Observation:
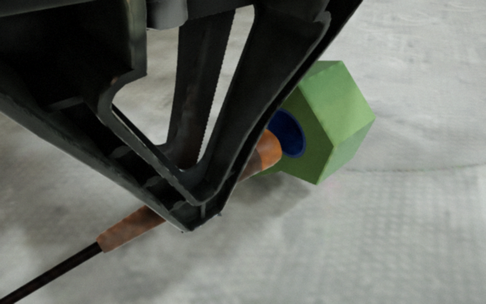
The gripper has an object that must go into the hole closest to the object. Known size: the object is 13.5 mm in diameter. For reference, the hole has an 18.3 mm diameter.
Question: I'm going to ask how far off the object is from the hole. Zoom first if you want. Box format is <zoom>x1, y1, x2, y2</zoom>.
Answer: <zoom>230, 60, 340, 170</zoom>
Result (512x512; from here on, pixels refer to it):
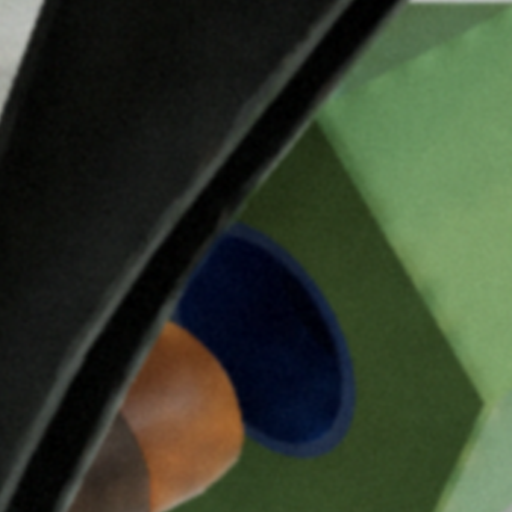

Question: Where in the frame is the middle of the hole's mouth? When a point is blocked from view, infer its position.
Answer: [255, 341]

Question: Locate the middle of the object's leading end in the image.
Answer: [200, 385]

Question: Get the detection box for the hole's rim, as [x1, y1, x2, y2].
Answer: [176, 234, 341, 443]

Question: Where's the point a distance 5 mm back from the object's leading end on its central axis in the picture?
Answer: [151, 415]

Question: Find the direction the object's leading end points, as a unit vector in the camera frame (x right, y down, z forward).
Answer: [0.78, -0.45, 0.44]

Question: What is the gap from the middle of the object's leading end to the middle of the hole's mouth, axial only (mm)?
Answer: 7.6 mm

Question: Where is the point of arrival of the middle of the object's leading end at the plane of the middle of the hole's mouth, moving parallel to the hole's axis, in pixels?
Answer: [270, 342]

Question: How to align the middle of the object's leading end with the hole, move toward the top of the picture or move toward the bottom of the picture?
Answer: Up

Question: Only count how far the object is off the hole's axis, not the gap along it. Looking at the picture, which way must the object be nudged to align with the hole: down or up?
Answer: Up

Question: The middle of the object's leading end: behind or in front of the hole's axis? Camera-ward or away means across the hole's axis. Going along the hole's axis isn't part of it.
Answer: In front

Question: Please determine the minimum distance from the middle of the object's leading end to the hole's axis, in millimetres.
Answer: 1.9 mm
